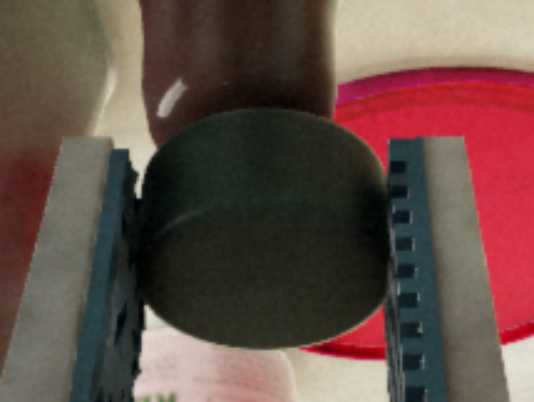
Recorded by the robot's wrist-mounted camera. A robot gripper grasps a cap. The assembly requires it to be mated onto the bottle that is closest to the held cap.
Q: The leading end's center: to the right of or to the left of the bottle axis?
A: right

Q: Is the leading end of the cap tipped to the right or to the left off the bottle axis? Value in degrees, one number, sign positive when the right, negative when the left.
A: +0.4

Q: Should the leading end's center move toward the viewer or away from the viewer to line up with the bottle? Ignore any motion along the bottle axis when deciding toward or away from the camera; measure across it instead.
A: away

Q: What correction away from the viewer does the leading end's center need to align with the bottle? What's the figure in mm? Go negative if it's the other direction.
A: +3.5

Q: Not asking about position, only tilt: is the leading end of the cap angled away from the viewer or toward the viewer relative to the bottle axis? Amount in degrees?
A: 4.5° away

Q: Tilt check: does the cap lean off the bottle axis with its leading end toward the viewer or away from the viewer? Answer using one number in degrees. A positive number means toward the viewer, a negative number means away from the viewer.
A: -4.5
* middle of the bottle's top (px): (240, 141)
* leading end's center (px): (265, 190)
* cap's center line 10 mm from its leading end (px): (265, 252)
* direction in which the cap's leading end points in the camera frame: [-0.04, -0.79, 0.61]
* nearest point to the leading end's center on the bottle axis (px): (240, 206)
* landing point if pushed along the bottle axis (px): (264, 125)
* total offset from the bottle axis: 4.7 mm
